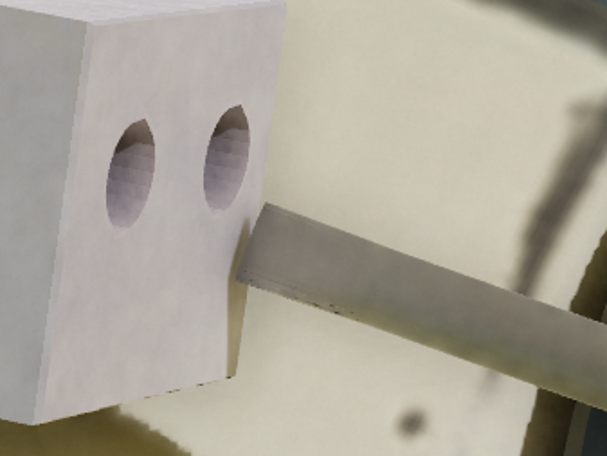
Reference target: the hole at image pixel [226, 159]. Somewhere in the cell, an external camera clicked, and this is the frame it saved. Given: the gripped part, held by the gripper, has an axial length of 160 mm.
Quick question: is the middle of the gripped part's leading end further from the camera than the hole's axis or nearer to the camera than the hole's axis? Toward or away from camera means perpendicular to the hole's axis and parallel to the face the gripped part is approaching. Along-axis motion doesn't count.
Further

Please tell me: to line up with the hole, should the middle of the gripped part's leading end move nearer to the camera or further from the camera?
Nearer

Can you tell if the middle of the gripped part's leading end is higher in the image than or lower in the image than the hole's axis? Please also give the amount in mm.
5.8 mm lower

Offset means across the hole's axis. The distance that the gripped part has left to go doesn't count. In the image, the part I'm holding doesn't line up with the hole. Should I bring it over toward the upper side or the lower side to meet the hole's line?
upper

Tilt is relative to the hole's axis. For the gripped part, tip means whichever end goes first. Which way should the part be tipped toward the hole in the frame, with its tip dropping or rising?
dropping

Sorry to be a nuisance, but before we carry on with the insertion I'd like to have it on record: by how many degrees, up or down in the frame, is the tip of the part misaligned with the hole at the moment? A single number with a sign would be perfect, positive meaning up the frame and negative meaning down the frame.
+7°

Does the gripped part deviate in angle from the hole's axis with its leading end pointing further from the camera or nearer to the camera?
Further

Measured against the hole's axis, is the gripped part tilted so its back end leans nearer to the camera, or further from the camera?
Nearer

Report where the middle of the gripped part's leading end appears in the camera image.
(250, 241)

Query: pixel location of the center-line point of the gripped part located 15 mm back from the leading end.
(416, 300)

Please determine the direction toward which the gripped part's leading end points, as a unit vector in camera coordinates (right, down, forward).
[-0.87, -0.30, 0.39]

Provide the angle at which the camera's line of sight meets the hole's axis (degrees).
67

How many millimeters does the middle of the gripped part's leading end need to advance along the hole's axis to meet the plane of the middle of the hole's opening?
1.2 mm

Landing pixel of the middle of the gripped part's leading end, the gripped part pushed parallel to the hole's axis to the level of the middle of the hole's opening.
(236, 238)

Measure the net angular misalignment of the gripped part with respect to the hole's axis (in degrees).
8
